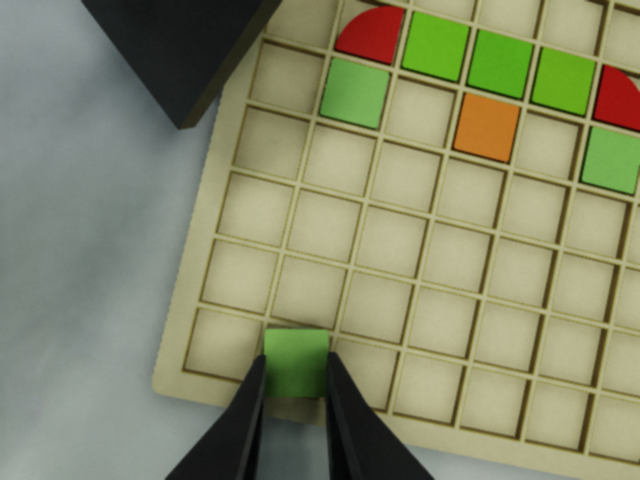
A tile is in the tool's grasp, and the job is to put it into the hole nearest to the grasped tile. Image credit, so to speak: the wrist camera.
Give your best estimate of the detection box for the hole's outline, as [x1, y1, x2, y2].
[254, 323, 332, 399]
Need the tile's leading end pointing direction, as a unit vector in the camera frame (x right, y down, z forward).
[-0.02, 0.19, 0.98]
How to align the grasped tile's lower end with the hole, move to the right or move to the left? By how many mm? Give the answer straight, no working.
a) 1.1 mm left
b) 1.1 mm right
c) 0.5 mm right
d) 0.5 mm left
a
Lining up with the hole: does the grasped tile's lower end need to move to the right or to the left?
left
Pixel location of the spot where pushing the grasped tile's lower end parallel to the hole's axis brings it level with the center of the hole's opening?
[296, 356]
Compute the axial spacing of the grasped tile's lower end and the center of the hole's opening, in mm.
6.1 mm
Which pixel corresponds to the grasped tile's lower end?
[296, 361]
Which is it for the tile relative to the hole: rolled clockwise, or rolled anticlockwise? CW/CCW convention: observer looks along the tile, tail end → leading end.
anticlockwise
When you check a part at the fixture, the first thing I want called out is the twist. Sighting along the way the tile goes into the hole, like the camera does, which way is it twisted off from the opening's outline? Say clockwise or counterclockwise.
counterclockwise
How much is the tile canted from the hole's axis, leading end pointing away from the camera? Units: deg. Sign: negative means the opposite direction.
10
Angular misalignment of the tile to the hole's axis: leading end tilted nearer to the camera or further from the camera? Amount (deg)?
further, 10°
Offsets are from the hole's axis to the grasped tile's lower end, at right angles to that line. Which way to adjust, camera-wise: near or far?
Far.
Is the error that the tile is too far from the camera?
No
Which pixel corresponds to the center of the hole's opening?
[293, 361]
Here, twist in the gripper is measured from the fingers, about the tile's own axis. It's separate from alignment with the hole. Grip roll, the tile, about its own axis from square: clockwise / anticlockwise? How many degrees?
anticlockwise, 1°
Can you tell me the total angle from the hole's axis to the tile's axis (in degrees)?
10°
